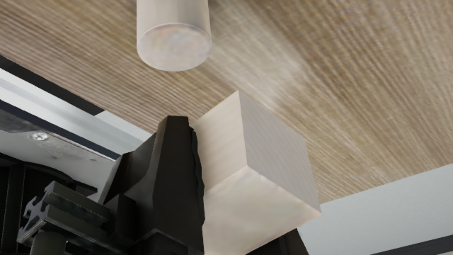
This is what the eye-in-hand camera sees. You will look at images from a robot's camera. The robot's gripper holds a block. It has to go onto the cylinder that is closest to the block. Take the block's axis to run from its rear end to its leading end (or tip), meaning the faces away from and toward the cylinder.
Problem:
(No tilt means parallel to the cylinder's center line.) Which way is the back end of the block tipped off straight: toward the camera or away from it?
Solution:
The back end is tipped toward the camera.
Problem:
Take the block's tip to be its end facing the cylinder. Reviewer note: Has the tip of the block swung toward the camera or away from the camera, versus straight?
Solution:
The tip has swung 15° away from the camera.
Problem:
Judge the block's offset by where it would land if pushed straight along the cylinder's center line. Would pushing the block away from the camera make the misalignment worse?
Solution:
No
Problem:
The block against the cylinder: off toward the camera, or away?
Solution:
toward the camera
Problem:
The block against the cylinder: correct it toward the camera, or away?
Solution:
away
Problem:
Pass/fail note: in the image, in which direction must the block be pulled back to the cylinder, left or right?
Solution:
Left
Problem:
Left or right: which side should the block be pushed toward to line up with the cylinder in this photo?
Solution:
left
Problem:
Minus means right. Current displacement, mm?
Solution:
-6.7 mm
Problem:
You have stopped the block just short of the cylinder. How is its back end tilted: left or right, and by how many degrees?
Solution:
Left, 3°
